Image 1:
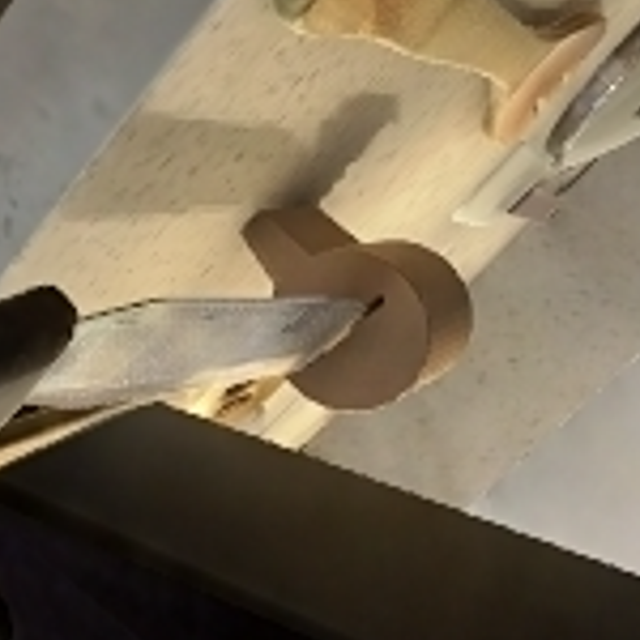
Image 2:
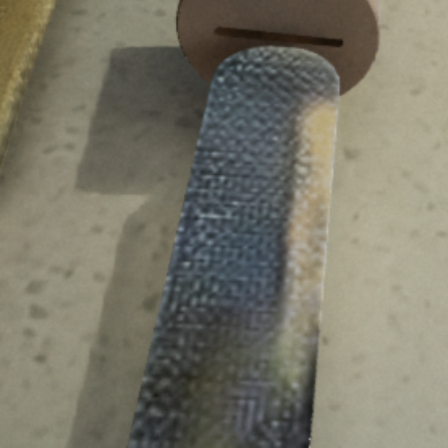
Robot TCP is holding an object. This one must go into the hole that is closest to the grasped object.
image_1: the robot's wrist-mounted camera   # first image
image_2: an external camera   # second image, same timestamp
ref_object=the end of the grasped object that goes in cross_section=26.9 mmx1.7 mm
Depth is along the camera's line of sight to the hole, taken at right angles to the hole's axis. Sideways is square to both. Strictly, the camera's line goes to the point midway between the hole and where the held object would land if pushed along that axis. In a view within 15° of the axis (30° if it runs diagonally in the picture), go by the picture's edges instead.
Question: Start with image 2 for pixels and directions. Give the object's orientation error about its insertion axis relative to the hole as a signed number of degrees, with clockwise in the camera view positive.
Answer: -6°

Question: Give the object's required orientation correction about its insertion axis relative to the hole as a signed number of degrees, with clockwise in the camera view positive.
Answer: 6°

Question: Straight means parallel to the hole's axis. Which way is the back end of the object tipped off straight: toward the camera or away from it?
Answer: The back end is tipped away from the camera.
